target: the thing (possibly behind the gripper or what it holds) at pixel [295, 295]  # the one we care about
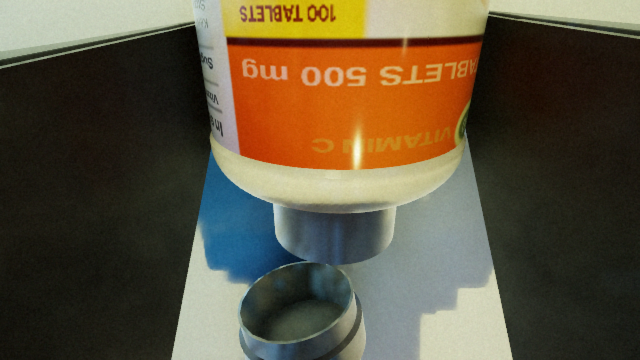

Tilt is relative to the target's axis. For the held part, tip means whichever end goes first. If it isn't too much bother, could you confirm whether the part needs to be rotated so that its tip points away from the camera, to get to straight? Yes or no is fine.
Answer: No

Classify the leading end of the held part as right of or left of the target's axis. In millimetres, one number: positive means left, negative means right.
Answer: -15

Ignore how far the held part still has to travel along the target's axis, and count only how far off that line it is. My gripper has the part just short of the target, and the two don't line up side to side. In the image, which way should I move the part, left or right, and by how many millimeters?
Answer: Left, 15 mm

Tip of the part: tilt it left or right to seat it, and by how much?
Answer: Right by 9°

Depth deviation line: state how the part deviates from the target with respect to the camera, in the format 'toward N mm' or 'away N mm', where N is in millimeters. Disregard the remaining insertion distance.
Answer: toward 6 mm

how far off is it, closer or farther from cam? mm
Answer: closer, 6 mm
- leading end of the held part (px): (333, 225)
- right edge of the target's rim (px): (349, 283)
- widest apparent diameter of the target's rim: 114 px
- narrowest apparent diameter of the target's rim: 74 px
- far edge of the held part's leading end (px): (325, 197)
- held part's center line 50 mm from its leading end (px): (338, 23)
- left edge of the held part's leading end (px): (275, 231)
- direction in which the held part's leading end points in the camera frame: [0.00, 0.90, 0.44]
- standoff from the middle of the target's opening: 24 mm
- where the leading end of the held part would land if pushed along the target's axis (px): (346, 296)
